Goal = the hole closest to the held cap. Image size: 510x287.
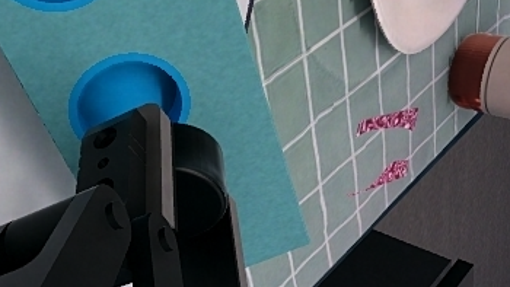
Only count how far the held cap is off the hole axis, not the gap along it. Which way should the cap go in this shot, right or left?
It should go left.
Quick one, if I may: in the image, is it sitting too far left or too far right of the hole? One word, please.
right
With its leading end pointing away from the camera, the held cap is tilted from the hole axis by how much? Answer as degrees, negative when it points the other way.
-10
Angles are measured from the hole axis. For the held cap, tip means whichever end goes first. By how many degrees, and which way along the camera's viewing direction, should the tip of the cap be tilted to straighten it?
10° away from the camera
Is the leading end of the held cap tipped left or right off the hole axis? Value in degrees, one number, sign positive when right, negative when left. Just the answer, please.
10
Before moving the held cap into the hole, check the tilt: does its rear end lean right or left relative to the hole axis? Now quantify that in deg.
10° left
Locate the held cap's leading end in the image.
(168, 161)
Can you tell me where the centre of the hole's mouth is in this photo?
(130, 108)
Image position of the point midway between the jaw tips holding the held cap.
(165, 181)
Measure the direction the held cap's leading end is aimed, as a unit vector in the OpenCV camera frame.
[-0.02, -0.69, 0.72]
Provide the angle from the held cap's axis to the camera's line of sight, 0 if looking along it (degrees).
48
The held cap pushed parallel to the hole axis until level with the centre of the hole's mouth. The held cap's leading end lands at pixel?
(151, 105)
